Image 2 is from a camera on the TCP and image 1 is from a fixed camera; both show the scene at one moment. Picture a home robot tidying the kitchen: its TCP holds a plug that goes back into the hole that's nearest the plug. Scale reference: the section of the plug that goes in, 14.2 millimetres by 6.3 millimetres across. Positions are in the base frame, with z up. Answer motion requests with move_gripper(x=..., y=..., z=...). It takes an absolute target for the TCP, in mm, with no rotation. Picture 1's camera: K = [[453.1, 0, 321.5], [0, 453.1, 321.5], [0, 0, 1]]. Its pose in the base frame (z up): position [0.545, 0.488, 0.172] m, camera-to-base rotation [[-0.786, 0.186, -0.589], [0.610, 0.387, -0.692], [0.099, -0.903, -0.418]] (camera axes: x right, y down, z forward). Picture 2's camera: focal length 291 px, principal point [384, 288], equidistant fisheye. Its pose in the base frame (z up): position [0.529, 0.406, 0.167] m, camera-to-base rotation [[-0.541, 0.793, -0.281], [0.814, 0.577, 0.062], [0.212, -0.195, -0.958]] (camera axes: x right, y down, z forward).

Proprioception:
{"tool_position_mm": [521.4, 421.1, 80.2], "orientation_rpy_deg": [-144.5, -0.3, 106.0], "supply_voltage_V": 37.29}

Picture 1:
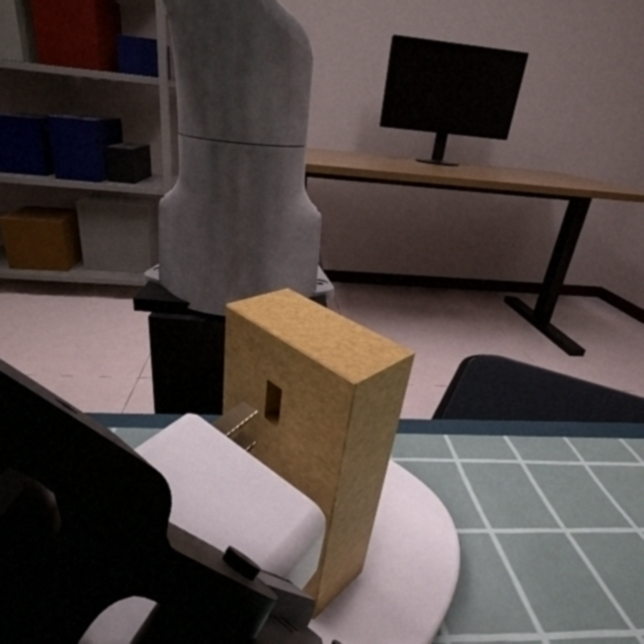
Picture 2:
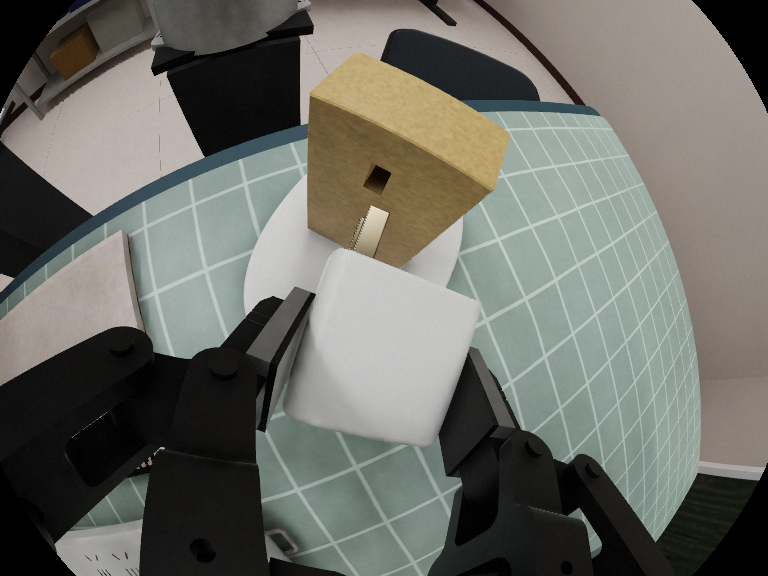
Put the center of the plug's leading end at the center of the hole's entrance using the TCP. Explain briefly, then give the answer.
Now at [521.4, 421.1, 80.2]
Move by [-12.2, -7.1, -2.2]
x: 521.4 - 12.2 = 509.2
y: 421.1 - 7.1 = 414.0
z: 80.2 - 2.2 = 78.0
So: move_gripper(x=509.2, y=414.0, z=78.0)
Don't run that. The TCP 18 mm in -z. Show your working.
Now at [521.4, 421.1, 80.2]
Move by [0.0, 0.0, -18.0]
x: 521.4 + 0.0 = 521.4
y: 421.1 + 0.0 = 421.1
z: 80.2 - 18.0 = 62.2
So: move_gripper(x=521.4, y=421.1, z=62.2)
